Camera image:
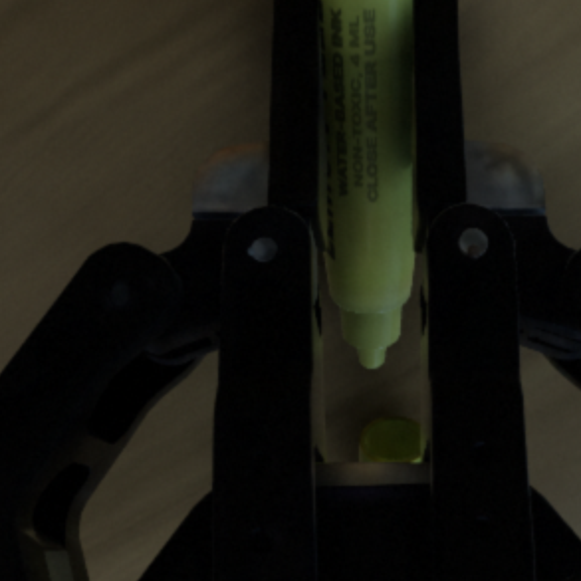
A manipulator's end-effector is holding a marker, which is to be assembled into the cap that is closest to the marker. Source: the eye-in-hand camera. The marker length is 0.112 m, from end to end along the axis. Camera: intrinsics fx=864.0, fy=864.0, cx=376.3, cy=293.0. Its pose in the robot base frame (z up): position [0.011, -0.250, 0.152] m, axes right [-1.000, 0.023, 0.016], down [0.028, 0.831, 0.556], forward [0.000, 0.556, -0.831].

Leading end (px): (372, 368)
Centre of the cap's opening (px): (394, 439)
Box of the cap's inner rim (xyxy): [365, 419, 423, 459]
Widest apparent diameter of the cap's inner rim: 57 px
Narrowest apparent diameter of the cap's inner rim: 40 px
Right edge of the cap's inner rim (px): (423, 438)
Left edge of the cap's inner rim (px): (365, 439)
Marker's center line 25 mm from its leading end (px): (369, 266)
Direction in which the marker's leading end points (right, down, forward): [0.01, 0.84, 0.55]
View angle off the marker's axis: 52°
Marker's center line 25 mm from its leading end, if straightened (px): (368, 267)
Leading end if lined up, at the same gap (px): (393, 367)
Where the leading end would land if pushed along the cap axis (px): (374, 440)
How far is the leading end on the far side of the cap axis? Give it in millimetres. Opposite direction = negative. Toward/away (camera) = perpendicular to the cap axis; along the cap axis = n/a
-0.2
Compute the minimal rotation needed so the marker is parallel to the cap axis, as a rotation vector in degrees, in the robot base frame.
[-1, 0, 1]
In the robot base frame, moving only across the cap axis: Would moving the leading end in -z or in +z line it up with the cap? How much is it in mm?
0.1 mm -z
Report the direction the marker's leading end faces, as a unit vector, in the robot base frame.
[0.01, 1.00, 0.01]
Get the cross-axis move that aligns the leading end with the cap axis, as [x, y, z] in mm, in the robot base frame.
[-4.5, 0.0, -0.1]
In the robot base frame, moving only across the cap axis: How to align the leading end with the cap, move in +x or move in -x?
-x
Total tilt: 1°
